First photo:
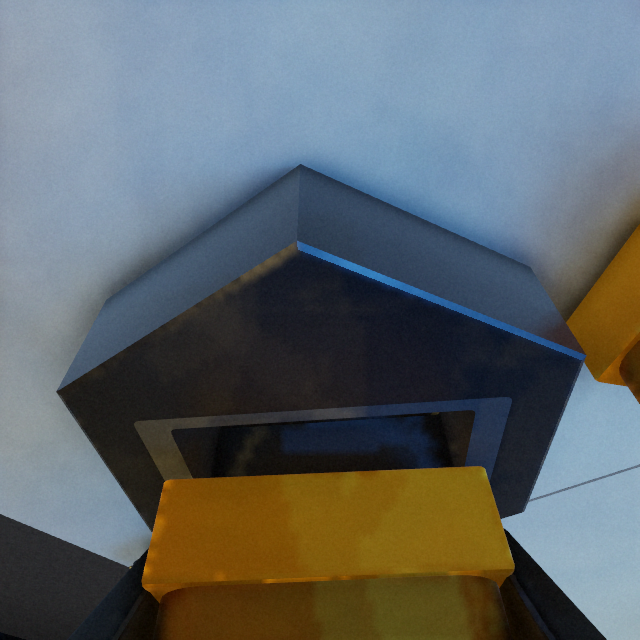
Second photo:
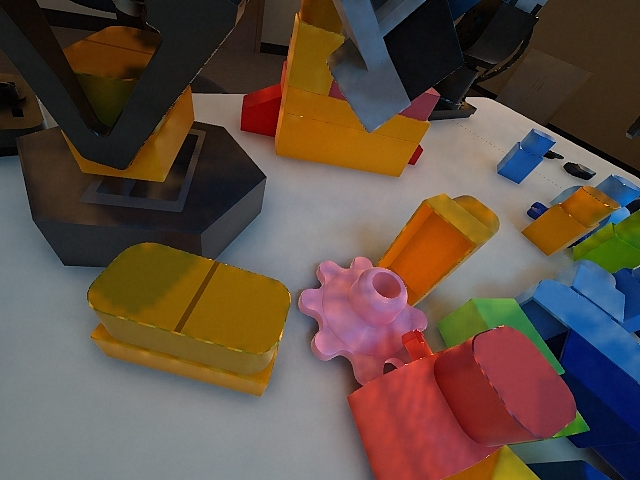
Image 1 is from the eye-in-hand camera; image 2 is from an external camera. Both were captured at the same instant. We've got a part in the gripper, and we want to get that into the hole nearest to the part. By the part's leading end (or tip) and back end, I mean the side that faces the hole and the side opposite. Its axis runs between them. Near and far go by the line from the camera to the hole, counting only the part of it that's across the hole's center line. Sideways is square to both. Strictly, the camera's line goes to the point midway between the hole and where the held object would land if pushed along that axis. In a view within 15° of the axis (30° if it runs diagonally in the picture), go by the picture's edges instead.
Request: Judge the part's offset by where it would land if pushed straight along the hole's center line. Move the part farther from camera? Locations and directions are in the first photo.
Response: No
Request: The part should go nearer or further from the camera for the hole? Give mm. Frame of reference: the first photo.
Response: Nearer, 2.3 mm.
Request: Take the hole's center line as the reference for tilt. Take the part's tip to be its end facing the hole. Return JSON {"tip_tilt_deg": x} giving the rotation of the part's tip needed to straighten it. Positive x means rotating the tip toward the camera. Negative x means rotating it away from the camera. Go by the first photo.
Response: {"tip_tilt_deg": -3}
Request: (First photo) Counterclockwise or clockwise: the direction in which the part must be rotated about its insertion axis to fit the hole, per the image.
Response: counterclockwise
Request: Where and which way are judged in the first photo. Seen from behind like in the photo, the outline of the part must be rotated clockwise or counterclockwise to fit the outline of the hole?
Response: counterclockwise
